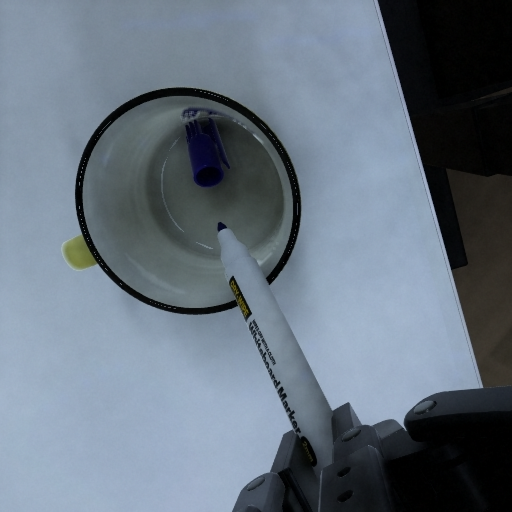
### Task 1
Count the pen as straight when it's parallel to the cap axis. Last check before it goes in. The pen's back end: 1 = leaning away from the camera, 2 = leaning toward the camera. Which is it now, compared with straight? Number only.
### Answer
2
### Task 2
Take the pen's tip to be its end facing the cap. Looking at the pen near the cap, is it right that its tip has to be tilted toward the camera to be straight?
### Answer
Yes
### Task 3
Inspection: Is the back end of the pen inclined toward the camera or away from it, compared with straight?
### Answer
The back end is inclined 2° toward the camera.
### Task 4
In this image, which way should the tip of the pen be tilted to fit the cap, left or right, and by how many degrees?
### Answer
Right, 9 degrees
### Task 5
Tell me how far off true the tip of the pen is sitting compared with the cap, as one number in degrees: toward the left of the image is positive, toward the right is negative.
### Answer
9°
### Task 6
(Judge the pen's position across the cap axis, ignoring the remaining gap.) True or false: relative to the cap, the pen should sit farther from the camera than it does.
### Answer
True
